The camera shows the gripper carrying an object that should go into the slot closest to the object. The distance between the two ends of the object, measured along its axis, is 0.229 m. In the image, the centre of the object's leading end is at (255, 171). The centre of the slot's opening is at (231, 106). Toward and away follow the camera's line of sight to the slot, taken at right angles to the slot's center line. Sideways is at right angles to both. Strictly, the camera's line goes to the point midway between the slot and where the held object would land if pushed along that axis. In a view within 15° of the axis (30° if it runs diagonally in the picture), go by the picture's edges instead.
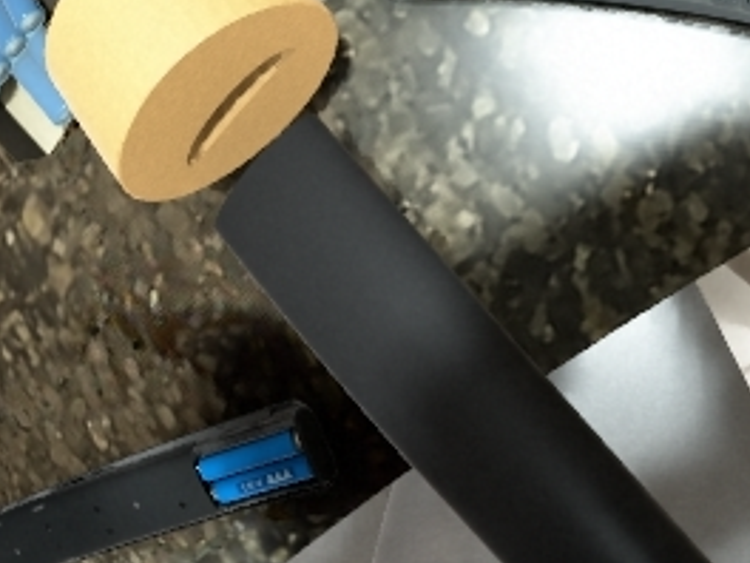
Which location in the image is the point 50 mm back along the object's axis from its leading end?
(375, 317)
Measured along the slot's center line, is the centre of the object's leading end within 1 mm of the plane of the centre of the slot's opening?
no
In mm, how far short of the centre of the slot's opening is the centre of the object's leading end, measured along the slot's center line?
17.9 mm
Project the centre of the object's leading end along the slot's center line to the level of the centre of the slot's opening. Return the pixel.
(218, 124)
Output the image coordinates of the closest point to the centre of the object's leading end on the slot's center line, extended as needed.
(269, 153)
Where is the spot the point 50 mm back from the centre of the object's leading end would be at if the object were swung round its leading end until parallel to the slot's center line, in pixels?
(377, 321)
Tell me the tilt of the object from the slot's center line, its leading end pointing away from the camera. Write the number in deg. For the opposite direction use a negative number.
5
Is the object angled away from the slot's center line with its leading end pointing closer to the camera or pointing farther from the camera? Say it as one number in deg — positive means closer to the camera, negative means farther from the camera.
-5
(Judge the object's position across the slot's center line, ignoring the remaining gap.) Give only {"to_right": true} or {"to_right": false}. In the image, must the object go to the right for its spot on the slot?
{"to_right": true}
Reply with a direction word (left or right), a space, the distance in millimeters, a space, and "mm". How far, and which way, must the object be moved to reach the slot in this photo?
right 5.2 mm
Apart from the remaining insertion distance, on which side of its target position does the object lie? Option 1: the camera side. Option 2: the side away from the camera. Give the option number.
2
